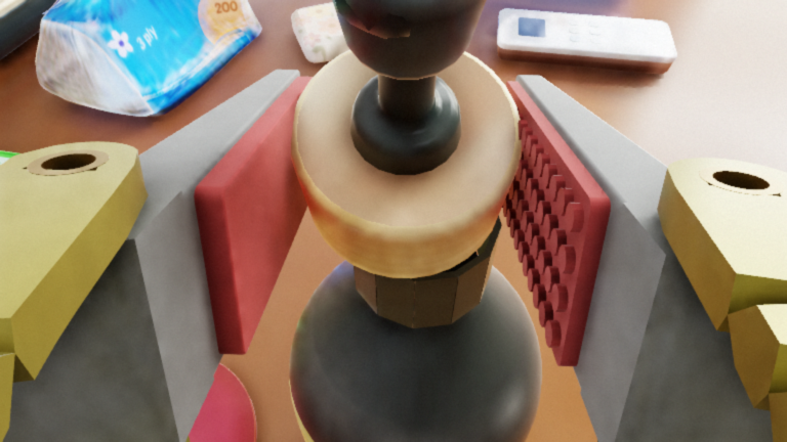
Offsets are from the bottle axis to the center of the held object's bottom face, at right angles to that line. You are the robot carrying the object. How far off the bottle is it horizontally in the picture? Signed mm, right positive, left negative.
-4 mm
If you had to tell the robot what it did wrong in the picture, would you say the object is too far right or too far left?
I'd say it's too far left.
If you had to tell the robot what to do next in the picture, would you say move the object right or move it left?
I'd say move it right.
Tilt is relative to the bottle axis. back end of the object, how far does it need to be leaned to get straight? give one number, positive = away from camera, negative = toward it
+16°
